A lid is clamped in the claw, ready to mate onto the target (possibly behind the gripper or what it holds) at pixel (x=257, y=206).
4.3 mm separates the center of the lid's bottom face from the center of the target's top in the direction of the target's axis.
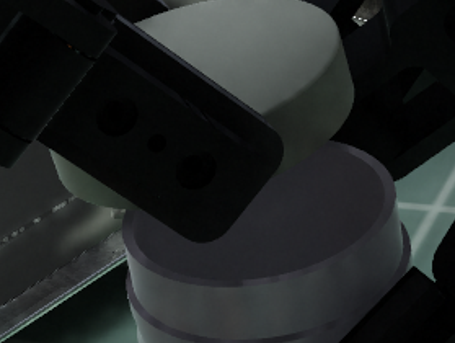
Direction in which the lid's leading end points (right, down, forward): [0.28, 0.84, 0.46]
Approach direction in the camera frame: [0.19, 0.84, 0.50]
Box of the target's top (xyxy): [121, 133, 394, 287]

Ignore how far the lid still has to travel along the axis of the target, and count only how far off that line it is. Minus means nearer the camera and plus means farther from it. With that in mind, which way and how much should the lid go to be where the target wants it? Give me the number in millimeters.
-22 mm

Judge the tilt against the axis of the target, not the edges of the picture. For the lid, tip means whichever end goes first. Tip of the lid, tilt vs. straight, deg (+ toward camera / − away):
2.7°

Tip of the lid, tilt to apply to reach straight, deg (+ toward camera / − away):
-2.7°
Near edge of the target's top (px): (273, 283)
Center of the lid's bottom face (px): (204, 126)
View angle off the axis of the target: 58.3°
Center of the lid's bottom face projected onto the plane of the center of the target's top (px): (208, 148)
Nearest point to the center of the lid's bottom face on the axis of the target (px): (252, 184)

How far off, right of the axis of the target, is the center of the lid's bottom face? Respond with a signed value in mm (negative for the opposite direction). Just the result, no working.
-6

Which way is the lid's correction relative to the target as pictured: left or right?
Right

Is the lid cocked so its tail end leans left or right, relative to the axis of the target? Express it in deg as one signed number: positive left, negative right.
5.3

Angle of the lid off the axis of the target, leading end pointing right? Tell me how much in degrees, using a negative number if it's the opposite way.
5.3
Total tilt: 5.9°
